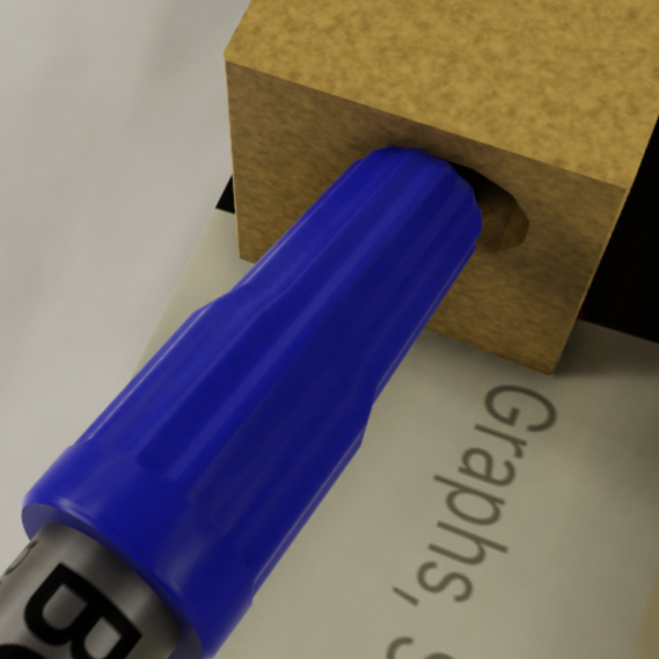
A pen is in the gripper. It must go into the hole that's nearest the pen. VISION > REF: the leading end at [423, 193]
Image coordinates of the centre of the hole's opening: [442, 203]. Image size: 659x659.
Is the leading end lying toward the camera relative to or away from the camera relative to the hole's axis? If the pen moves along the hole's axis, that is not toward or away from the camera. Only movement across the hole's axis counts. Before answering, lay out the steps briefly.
Leading end at [423, 193], hole at [442, 203]
Gap along the axis ≈ 1.6 mm
Pushed straight in, it lands at [429, 180]
Its miss has a component of 17.4 px toward the camera
Scale that way ≈ 5.01 px/mm
Offset = 17.4 / 5.01 = 3.5 mm
Final answer: Toward
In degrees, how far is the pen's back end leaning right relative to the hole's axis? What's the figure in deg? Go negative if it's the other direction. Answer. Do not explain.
-11
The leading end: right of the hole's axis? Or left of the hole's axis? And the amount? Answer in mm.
Left, 2.0 mm
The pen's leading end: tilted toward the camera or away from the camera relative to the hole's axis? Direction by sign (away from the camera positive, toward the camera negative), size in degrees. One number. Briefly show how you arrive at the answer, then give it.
If it were straight, the pen would be seen about 61° from end-on
It's seen about 53° from end-on
Its back end leans 61 - 53 = 8° toward the camera, so its leading end points away from the camera
Final answer: 8
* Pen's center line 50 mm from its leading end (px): [109, 584]
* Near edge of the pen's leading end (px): [443, 153]
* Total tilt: 15 degrees
